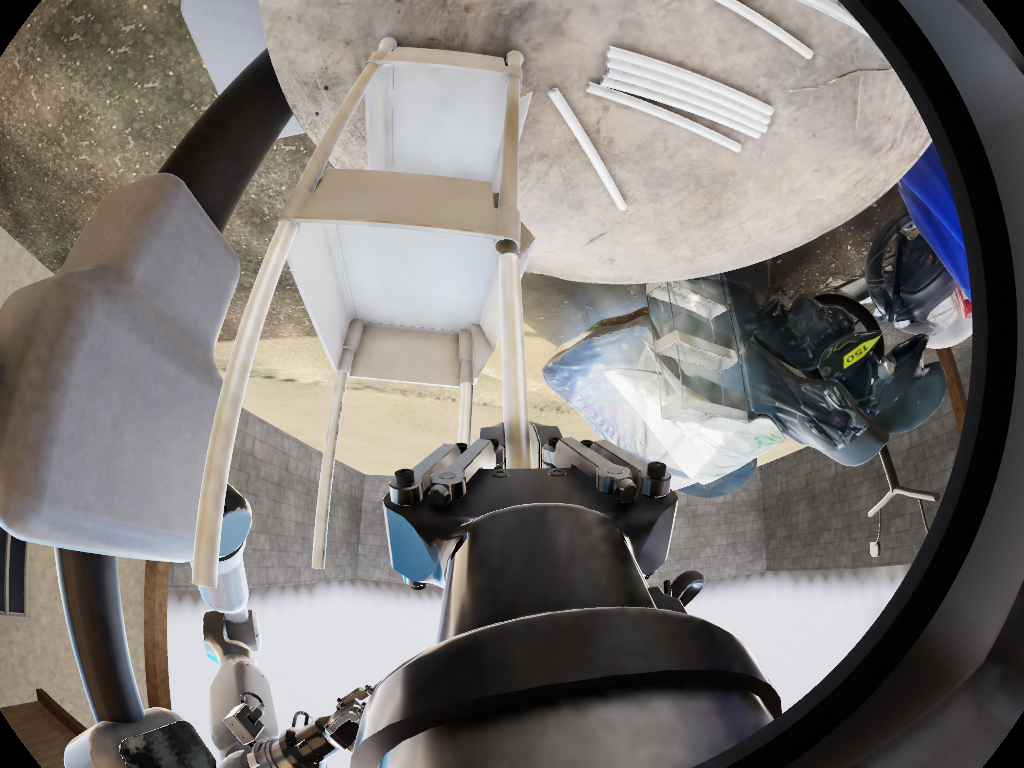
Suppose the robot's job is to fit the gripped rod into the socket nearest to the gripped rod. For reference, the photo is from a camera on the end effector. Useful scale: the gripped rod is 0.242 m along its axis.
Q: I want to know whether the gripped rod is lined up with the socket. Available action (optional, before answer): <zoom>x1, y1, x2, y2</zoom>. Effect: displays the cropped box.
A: <zoom>450, 230, 560, 340</zoom>
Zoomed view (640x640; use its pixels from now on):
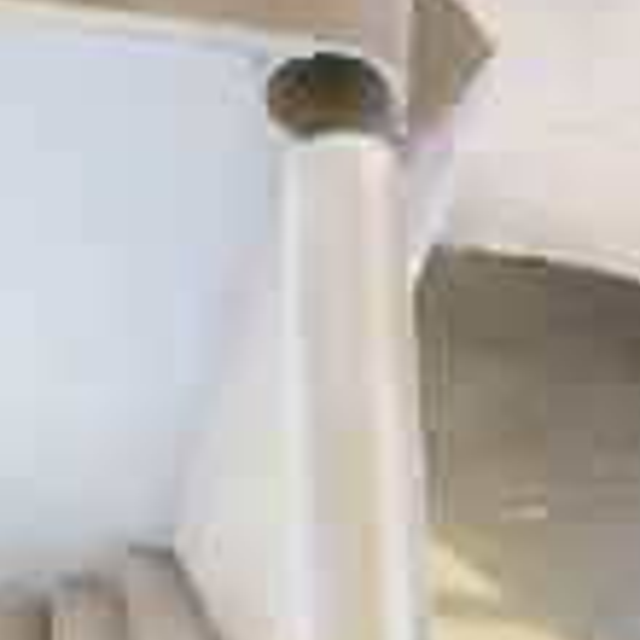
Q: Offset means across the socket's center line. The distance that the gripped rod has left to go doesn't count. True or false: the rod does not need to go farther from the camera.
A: True
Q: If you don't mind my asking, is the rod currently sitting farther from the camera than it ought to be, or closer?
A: farther
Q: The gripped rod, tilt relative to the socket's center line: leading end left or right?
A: left
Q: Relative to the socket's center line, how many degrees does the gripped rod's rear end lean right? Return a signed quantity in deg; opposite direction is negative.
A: 3
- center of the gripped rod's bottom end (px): (343, 170)
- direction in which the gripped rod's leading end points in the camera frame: [-0.04, -0.92, 0.40]
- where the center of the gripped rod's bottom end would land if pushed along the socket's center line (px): (344, 150)
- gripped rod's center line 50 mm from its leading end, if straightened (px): (331, 529)
